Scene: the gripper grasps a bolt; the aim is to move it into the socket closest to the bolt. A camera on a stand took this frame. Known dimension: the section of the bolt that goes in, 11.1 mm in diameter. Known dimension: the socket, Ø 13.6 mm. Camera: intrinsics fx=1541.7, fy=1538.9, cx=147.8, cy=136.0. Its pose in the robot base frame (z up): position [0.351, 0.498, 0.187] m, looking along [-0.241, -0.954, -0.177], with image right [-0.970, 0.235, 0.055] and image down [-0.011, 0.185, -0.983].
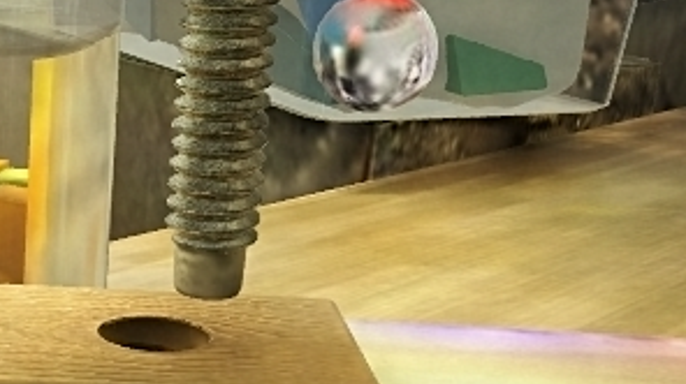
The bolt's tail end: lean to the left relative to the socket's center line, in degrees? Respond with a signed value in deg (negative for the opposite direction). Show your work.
Lower end at [206, 290]
30 mm back along its center line: [227, 50]
If it were straight, that would be at [222, 46]
The difference has a component of 4.5 px to the right
At about 8.5 px/mm, that's 4.5 / 8.5 = 0.5 mm
Its tail end leans asin(0.5 / 30) = 1° that way, so its lower end points to the left
Final answer: -1
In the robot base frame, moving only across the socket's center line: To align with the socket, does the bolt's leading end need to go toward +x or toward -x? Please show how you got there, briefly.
Move to the right ≈ -6.0 mm, along [-0.96, 0.27, 0.00]
Move further from the camera ≈ -0.7 mm, along [-0.27, -0.96, 0.00]
x: -6.0 × -0.96 + -0.7 × -0.27 = 5.9 mm
Final answer: +x
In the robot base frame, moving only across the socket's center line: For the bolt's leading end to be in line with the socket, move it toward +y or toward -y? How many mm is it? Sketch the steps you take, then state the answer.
Move to the right ≈ -6.0 mm, along [-0.96, 0.27, 0.00]
Move further from the camera ≈ -0.7 mm, along [-0.27, -0.96, 0.00]
y: -6.0 × 0.27 + -0.7 × -0.96 = -0.9 mm
Final answer: -y, 0.9 mm
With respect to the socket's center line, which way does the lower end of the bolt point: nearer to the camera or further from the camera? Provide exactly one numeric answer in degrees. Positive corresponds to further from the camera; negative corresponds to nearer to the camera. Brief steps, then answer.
If it were straight, the bolt would be seen about 74° from end-on
It's seen about 70° from end-on
Its tail end leans 74 - 70 = 4° nearer to the camera, so its lower end points further from the camera
Final answer: 4
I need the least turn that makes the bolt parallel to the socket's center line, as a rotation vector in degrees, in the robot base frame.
[5, 0, 0]
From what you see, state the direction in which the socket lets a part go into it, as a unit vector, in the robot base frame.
[0.00, 0.00, -1.00]
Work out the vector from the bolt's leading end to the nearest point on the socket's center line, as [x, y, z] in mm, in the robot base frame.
[6.0, -0.9, 0.0]
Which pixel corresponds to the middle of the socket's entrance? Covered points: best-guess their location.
[154, 333]
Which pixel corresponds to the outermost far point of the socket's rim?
[156, 316]
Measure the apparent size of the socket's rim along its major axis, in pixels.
110 px
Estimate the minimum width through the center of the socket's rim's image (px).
33 px
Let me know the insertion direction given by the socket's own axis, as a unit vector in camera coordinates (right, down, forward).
[-0.06, 0.98, 0.18]
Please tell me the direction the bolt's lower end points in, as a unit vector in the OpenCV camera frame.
[-0.07, 0.97, 0.25]
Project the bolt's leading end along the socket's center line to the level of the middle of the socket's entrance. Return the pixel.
[204, 334]
